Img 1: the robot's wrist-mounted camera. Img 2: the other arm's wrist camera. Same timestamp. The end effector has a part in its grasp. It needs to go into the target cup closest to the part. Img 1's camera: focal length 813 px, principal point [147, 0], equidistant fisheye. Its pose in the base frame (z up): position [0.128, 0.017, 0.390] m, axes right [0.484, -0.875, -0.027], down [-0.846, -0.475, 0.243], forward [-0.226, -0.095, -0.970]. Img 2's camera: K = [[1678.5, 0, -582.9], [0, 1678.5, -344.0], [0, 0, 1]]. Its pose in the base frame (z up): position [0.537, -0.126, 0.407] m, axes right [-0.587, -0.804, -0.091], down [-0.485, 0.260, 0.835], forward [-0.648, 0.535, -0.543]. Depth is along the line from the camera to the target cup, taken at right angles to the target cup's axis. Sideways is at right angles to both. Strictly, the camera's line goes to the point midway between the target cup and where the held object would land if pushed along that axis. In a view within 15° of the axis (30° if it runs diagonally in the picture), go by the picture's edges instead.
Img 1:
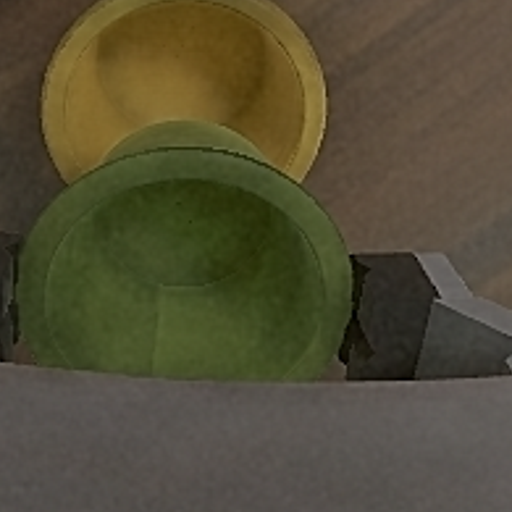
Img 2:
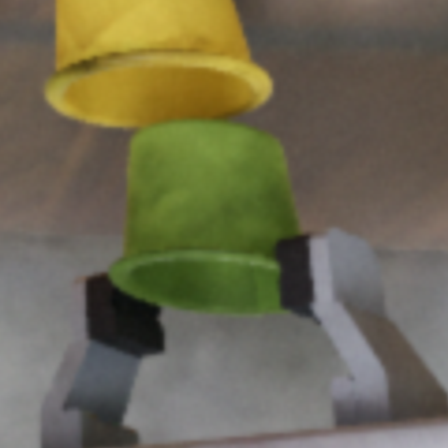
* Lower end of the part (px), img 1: [184, 209]
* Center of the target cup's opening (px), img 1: [184, 119]
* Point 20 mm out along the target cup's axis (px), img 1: [186, 164]
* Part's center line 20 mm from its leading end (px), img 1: [184, 256]
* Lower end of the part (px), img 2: [204, 142]
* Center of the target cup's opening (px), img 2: [156, 96]
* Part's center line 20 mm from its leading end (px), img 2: [211, 218]
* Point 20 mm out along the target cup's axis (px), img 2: [167, 171]
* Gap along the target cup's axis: 9 mm
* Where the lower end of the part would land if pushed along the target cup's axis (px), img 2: [199, 108]
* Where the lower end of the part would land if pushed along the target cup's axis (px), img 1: [183, 187]
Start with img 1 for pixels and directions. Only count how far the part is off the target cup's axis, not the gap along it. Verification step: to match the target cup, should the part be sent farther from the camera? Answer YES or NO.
NO
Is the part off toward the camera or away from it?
away
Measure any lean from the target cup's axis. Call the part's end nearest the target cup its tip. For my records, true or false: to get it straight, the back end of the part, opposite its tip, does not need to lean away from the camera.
False
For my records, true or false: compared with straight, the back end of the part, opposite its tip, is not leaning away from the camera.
True
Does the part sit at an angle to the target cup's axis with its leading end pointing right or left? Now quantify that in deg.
1 deg right
